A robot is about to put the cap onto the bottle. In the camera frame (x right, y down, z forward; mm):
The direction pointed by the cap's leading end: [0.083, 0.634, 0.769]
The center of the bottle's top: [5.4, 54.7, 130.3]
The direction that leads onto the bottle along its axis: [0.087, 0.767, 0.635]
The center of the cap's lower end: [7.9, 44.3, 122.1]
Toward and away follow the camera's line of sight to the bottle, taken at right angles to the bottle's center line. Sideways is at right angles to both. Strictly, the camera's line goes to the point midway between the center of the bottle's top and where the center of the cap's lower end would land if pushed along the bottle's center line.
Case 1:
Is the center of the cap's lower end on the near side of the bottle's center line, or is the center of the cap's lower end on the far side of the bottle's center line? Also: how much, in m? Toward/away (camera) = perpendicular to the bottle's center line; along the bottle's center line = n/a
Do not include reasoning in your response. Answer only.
far side, 0.0001 m
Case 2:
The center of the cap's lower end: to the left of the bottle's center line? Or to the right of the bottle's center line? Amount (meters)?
right, 0.0037 m
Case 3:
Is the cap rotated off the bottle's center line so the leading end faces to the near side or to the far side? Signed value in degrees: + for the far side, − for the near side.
+11
